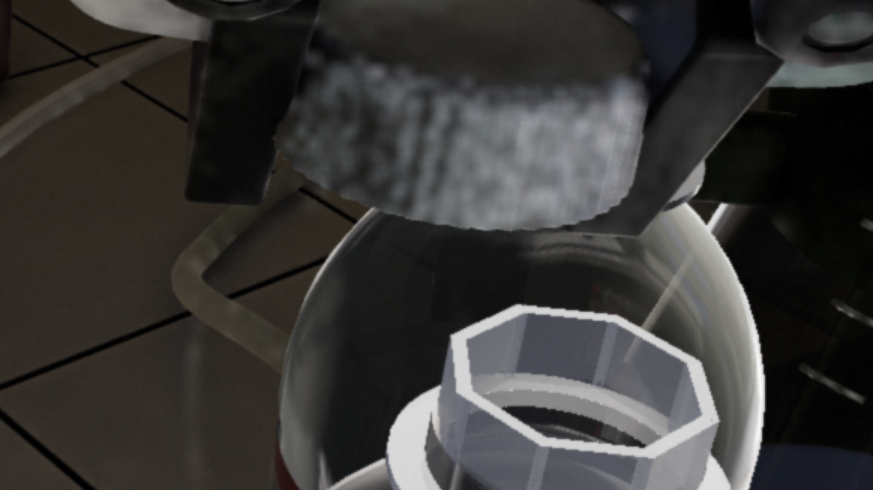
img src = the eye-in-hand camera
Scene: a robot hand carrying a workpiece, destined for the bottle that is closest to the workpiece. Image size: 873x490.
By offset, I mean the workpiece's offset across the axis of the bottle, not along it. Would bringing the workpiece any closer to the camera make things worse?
Yes
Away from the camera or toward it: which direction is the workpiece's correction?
Away from the camera.
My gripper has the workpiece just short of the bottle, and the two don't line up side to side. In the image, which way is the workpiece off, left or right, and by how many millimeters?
Left, 15.0 mm
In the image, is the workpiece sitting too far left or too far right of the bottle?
Left
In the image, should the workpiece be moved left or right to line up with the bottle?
Right
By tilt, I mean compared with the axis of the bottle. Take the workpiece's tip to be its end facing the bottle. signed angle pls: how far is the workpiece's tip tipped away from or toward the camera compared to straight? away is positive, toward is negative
-4°
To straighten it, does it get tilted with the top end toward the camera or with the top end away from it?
Top toward
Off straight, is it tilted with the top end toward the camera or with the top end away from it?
Top away
